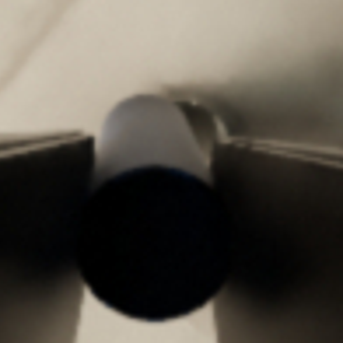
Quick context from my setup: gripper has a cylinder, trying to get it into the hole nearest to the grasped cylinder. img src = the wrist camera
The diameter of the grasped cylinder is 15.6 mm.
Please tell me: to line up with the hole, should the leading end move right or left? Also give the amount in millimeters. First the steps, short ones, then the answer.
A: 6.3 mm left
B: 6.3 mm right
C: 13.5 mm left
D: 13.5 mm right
Leading end at (145, 137), hole at (180, 149)
Gap along the axis ≈ 1.2 mm
Pushed straight in, it lands at (145, 136)
Its miss has a component of 35.6 px left
Scale that way ≈ 5.65 px/mm
Offset = 35.6 / 5.65 = 6.3 mm
Final answer: B

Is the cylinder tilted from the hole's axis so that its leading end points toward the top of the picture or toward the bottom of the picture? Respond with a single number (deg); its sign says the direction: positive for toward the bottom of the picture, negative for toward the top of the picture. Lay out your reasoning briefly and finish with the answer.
Leading end at (145, 137)
30 mm back along its center line: (149, 188)
If it were straight, that would be at (152, 185)
The difference has a component of 2.9 px toward the bottom of the picture
At about 7.75 px/mm, that's 2.9 / 7.75 = 0.4 mm
Its back end leans asin(0.4 / 30) = 1° that way, so its leading end points toward the top of the picture
Final answer: -1

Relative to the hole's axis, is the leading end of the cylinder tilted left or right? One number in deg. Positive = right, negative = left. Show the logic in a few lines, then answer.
Leading end at (145, 137)
30 mm back along its center line: (149, 188)
If it were straight, that would be at (152, 185)
The difference has a component of 2.3 px left
At about 7.94 px/mm, that's 2.3 / 7.94 = 0.3 mm
Its back end leans asin(0.3 / 30) = 1° that way, so its leading end points right
Final answer: 1

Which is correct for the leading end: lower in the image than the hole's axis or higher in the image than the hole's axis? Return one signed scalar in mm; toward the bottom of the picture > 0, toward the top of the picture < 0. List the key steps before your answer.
Leading end at (145, 137), hole at (180, 149)
Gap along the axis ≈ 1.2 mm
Pushed straight in, it lands at (145, 136)
Its miss has a component of 13.4 px toward the top of the picture
Scale that way ≈ 5.56 px/mm
Offset = 13.4 / 5.56 = 2.4 mm
Final answer: -2.4
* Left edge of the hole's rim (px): (131, 149)
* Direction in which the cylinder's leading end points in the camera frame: [0.00, -0.11, 0.99]
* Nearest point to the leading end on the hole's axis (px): (181, 151)
